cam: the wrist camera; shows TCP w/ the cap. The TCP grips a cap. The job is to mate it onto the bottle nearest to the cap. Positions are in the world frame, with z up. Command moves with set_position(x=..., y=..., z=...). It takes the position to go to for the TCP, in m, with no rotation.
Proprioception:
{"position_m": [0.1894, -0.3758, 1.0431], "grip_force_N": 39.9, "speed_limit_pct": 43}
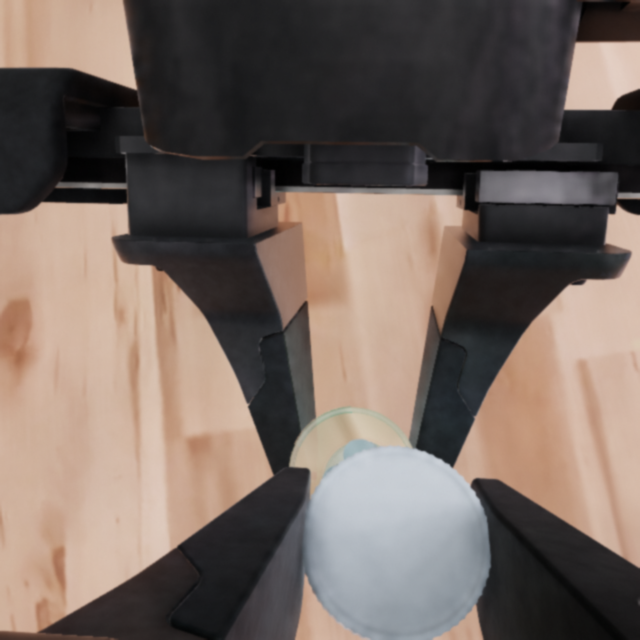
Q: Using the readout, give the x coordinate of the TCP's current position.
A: 0.1894
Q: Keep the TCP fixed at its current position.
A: set_position(x=0.1894, y=-0.3758, z=1.0431)
